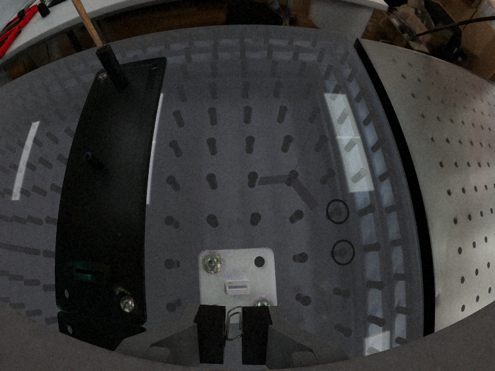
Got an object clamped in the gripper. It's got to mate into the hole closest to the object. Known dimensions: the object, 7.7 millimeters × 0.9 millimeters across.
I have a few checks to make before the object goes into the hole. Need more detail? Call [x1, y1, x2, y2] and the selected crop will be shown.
[200, 250, 300, 350]
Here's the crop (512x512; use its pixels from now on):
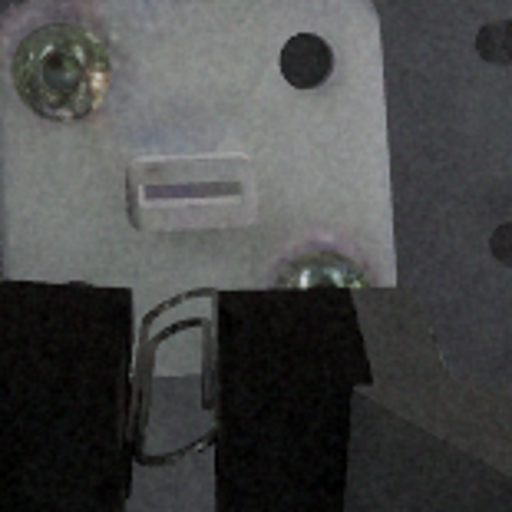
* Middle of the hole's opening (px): (190, 194)
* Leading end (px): (182, 296)
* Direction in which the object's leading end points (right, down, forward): [-0.03, 0.20, 0.98]
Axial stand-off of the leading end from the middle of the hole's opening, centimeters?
Can't tell exactly when looking along the axis: roughly 0.3 to 1.6 cm. A look from the side would settle it.
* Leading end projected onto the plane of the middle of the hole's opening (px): (183, 284)
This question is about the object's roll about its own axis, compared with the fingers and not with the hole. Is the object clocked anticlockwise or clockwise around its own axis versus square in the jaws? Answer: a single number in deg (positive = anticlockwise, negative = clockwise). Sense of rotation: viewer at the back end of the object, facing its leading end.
+25
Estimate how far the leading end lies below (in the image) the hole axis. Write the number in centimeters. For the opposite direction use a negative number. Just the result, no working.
+0.9
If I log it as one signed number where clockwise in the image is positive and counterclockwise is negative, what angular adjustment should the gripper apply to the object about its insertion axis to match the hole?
21°
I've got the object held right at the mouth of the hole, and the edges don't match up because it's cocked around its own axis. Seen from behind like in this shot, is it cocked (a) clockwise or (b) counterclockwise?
b
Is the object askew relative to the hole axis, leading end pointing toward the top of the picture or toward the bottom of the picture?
Up
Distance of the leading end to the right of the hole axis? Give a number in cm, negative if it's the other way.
-0.1
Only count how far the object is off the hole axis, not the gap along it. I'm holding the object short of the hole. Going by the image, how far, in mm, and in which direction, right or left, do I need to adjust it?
1 mm, right
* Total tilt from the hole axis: 7°
